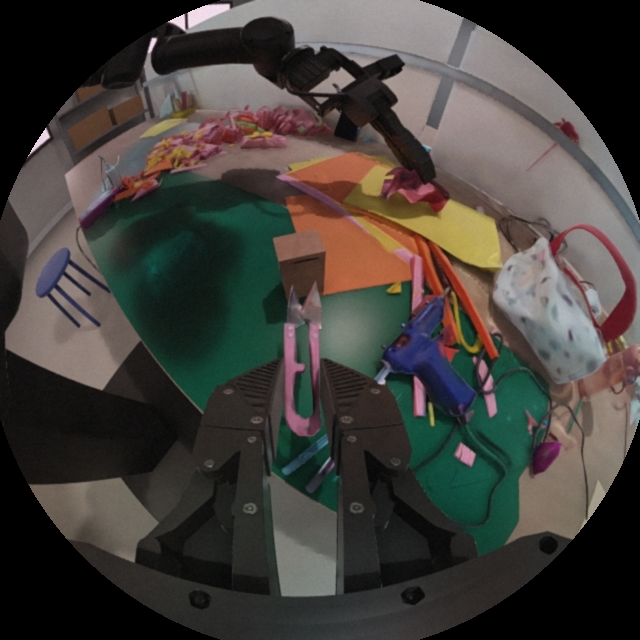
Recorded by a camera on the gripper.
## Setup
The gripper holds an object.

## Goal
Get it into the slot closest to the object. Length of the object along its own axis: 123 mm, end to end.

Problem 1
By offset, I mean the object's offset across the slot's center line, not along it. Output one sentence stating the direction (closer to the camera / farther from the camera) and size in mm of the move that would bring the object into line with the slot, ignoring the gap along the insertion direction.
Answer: Move it 3 mm farther from the camera.
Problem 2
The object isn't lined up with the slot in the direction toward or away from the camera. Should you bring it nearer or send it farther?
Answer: Farther
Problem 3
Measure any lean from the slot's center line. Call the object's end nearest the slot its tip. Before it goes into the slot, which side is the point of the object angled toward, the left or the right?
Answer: It's angled toward the right.
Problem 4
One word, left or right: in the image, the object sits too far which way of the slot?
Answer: left
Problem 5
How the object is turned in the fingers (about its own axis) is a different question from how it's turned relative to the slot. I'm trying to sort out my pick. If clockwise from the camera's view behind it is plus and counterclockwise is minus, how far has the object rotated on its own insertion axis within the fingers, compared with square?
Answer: -6°
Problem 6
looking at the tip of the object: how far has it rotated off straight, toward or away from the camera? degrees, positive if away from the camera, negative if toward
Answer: +9°
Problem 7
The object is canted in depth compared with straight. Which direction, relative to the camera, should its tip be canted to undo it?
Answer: Toward the camera
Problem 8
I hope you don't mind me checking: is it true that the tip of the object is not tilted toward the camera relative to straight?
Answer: Yes
